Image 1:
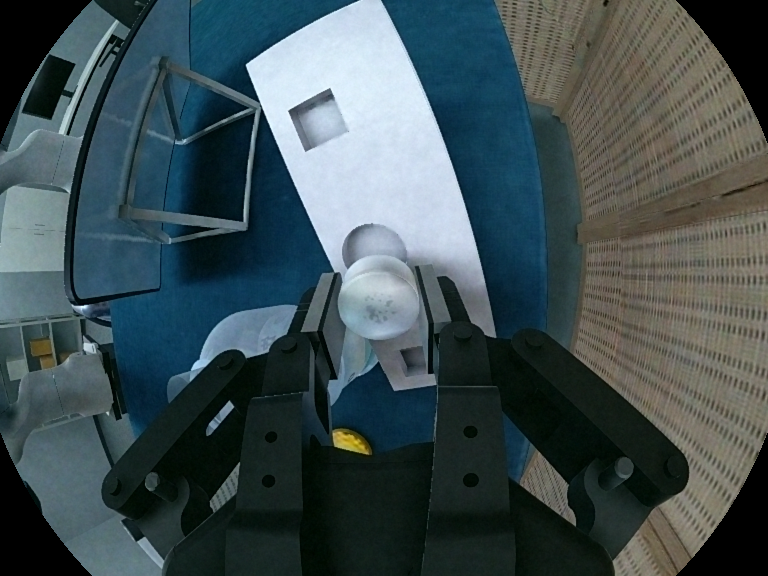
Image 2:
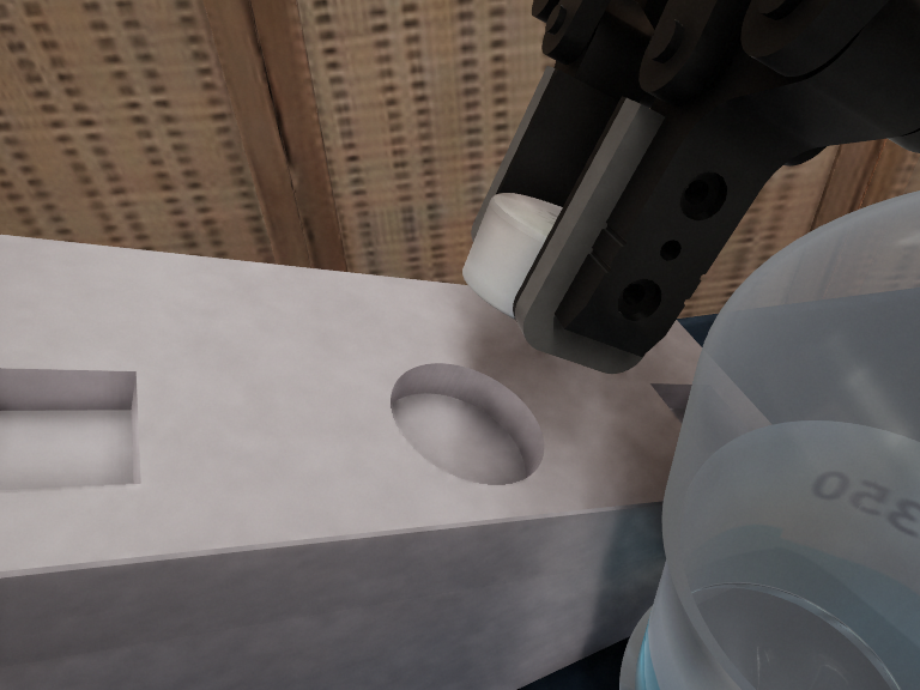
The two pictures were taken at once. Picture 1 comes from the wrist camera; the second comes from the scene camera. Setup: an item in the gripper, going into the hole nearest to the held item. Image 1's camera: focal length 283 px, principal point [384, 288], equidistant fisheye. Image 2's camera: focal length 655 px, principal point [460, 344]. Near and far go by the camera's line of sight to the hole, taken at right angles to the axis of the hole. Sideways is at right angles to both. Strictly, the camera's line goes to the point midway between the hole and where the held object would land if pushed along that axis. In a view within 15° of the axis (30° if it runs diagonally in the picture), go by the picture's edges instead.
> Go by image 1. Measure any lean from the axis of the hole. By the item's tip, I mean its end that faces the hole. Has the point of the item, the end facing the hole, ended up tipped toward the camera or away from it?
Away from it
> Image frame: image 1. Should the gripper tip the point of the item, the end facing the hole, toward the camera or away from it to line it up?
Toward the camera
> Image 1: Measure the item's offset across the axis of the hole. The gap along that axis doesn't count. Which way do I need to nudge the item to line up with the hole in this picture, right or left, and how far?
Left, 8.4 mm
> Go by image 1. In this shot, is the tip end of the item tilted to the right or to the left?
It's tilted to the left.
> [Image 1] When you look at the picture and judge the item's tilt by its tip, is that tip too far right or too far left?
The tip is too far left.
